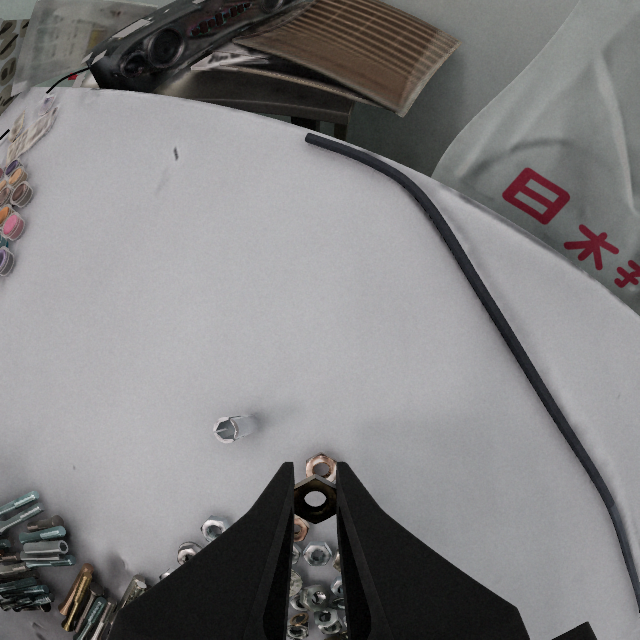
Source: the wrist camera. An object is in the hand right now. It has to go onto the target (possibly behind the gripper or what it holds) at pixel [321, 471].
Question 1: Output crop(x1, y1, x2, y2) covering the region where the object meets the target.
crop(250, 420, 380, 550)
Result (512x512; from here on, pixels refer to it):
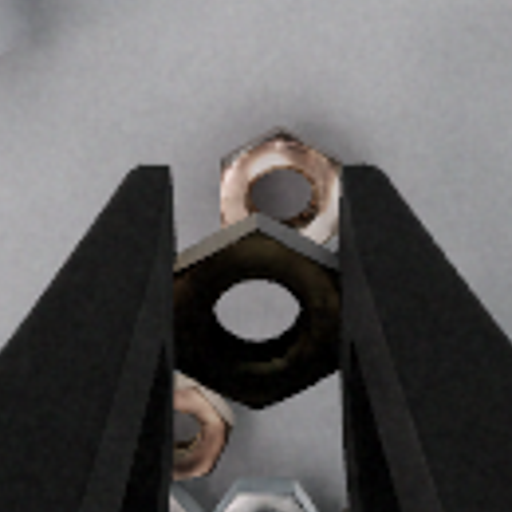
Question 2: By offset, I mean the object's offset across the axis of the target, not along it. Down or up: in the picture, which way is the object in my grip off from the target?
up
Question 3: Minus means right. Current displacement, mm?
3 mm
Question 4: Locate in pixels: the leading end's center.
(257, 299)
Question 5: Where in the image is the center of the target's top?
(283, 200)
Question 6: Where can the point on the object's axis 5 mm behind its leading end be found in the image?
(257, 316)
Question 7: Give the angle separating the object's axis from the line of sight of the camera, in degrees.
18 degrees
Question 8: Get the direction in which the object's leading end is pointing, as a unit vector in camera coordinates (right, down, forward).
[-0.02, 0.22, 0.97]
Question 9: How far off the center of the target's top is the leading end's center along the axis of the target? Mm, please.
Can't tell exactly from nearly end-on: roughly 36 to 54 mm. A side view would help.
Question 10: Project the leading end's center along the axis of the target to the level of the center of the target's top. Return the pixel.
(256, 188)
